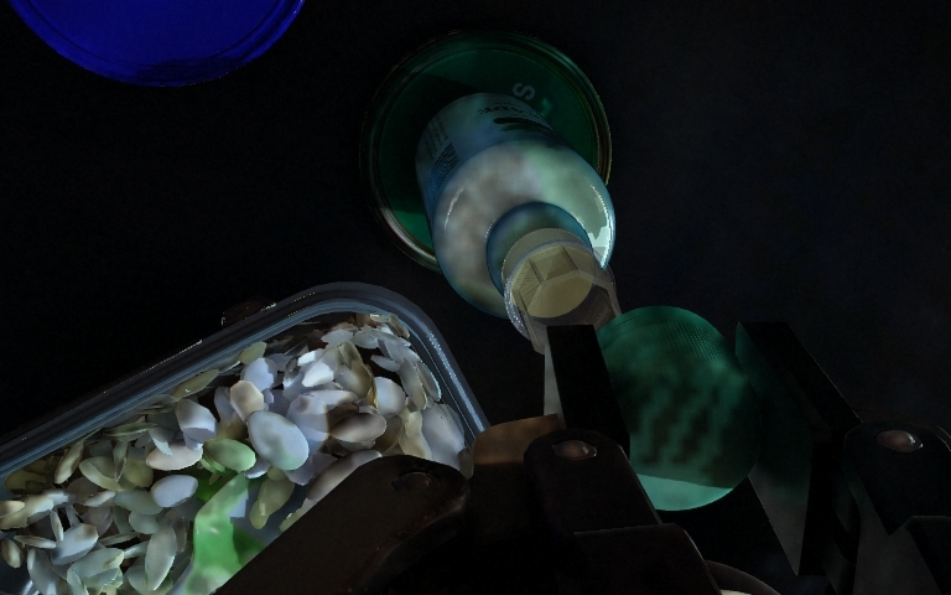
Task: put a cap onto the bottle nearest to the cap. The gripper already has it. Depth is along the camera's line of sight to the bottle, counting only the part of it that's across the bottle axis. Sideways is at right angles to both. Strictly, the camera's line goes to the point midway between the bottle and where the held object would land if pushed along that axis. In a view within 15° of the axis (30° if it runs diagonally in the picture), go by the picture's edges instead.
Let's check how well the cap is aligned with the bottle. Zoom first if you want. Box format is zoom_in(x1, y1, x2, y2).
zoom_in(420, 130, 810, 520)
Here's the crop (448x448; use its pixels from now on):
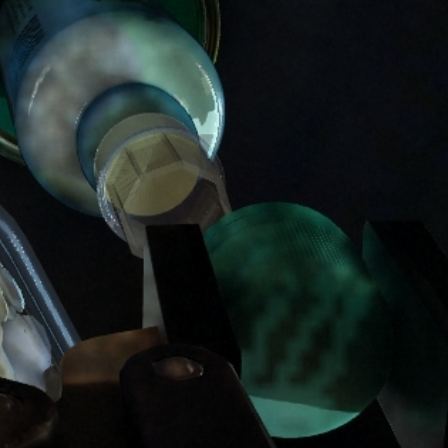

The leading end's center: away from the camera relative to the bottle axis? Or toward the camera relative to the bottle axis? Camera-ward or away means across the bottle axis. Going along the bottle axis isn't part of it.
Toward

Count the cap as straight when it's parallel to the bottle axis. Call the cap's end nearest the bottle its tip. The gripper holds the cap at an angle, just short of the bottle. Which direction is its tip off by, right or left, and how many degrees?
Right, 5 degrees

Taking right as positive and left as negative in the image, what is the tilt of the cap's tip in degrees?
5°

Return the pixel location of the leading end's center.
[269, 283]

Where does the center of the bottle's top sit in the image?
[176, 216]

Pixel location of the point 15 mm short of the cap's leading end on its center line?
[290, 333]

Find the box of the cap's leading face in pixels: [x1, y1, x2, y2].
[181, 201, 357, 362]

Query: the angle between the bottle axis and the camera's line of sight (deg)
23

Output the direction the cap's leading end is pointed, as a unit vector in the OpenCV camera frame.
[-0.03, -0.36, 0.93]

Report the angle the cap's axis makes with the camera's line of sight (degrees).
27

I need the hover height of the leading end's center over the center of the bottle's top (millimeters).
47.4

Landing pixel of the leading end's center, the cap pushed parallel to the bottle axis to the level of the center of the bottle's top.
[199, 178]
